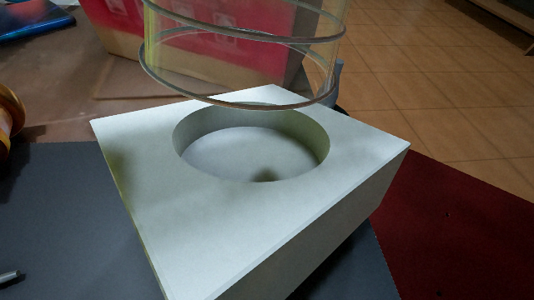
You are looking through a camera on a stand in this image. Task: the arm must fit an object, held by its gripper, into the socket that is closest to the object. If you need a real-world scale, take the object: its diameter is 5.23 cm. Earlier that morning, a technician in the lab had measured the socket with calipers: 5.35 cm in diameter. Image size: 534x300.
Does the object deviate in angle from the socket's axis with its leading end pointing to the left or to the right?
left

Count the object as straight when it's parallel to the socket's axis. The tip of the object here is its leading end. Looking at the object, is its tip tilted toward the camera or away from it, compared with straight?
away

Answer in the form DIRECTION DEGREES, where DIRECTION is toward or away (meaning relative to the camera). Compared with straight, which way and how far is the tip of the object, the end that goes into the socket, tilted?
away 9

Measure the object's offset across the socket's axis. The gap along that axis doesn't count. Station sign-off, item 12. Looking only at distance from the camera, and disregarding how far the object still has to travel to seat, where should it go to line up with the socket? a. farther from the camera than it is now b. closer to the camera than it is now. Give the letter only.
a

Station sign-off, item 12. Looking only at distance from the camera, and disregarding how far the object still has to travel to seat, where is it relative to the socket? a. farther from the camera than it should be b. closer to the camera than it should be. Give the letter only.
b

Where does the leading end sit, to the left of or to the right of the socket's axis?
left

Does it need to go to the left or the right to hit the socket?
right
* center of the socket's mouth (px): [253, 130]
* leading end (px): [244, 61]
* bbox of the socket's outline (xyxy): [172, 101, 330, 182]
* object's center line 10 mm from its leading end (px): [248, 22]
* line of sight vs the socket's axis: 61 deg
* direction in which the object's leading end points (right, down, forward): [-0.16, 0.73, 0.67]
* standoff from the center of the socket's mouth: 23.6 mm
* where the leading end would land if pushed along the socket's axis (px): [243, 133]
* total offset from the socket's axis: 4.4 mm
